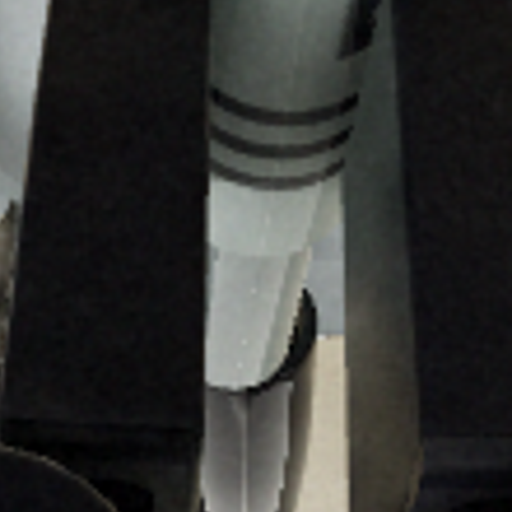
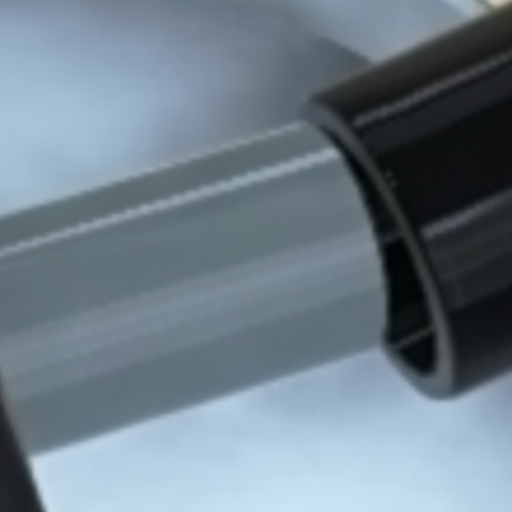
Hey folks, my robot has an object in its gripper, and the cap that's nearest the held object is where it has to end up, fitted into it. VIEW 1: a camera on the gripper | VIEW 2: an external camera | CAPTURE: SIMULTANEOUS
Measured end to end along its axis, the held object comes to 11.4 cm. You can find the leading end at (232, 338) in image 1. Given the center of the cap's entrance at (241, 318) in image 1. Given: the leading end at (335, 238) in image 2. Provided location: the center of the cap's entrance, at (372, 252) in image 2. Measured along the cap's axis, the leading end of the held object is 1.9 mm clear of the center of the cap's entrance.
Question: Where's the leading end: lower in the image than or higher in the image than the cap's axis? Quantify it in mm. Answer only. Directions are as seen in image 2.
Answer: 1.1 mm higher
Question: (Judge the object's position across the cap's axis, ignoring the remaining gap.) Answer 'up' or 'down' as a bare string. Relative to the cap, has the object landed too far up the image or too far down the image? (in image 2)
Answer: up
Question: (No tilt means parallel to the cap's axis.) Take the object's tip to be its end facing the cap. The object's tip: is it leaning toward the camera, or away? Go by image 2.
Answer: away
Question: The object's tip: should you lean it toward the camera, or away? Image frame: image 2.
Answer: toward
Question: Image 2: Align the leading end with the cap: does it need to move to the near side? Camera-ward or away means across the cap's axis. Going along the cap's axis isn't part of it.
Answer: no
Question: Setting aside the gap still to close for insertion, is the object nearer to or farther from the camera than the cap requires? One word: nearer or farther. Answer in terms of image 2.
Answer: nearer
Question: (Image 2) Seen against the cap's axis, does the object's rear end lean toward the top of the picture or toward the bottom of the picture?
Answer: up
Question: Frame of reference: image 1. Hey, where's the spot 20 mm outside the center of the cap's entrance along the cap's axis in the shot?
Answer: (240, 172)
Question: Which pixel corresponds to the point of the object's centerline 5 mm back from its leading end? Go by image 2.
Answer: (212, 277)
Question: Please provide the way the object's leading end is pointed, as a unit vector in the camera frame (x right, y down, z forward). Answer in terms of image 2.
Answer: [0.92, -0.30, 0.24]
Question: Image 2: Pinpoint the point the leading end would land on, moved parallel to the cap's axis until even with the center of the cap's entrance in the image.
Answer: (379, 217)
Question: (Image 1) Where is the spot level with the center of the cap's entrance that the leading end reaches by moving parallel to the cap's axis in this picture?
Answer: (232, 350)
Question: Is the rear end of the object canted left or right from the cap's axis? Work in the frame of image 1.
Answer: right
